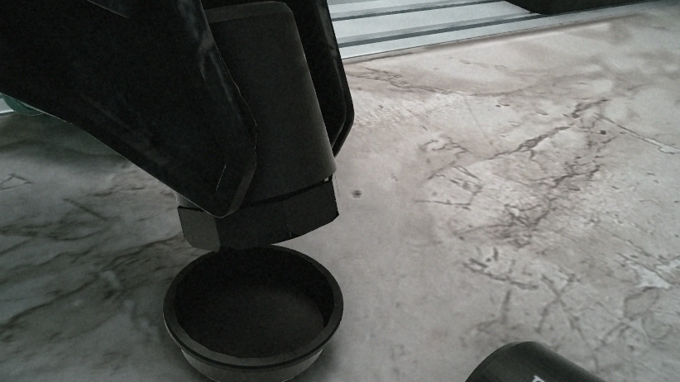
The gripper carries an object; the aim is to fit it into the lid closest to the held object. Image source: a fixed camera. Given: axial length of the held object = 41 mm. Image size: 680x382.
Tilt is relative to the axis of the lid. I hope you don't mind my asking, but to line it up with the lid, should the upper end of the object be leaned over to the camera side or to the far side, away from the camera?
Camera side
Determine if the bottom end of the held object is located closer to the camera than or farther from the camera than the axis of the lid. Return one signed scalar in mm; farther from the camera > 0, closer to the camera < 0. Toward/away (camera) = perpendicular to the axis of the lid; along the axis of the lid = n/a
1.6
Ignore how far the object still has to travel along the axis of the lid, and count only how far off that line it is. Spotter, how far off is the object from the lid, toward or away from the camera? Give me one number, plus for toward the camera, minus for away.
-1.6 mm
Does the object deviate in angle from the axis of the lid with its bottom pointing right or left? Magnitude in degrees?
15 degrees right
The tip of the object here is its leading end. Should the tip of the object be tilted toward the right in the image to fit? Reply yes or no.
no
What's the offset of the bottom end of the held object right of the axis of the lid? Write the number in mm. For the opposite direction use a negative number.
1.5
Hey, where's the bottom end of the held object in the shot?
(267, 223)
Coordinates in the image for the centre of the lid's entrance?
(255, 297)
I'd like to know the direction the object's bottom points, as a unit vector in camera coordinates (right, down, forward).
[0.17, 0.97, 0.19]
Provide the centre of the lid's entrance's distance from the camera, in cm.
13.9 cm
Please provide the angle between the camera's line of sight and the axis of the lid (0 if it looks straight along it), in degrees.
47
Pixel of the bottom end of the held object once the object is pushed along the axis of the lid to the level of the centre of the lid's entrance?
(263, 292)
